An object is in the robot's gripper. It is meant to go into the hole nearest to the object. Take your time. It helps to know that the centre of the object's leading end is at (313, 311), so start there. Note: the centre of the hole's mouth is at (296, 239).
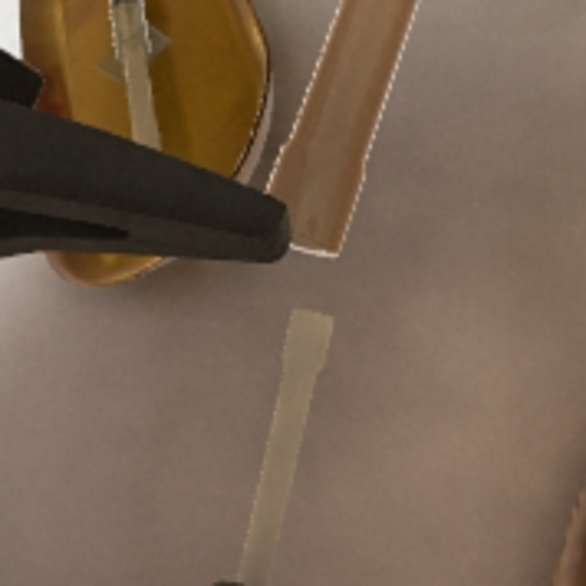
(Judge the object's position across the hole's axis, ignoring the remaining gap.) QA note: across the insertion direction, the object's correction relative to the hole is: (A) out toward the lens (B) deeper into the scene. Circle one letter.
B

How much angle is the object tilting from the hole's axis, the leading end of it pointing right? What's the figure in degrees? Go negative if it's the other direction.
-4

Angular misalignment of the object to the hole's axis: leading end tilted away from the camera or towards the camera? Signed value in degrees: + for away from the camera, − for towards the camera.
-5
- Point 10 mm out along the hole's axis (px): (268, 333)
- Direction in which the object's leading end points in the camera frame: [0.21, -0.97, -0.13]
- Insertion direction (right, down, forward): [0.29, -0.96, -0.05]
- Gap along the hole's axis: 7 mm
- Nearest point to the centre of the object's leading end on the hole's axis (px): (277, 302)
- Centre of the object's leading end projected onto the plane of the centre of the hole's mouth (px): (333, 244)
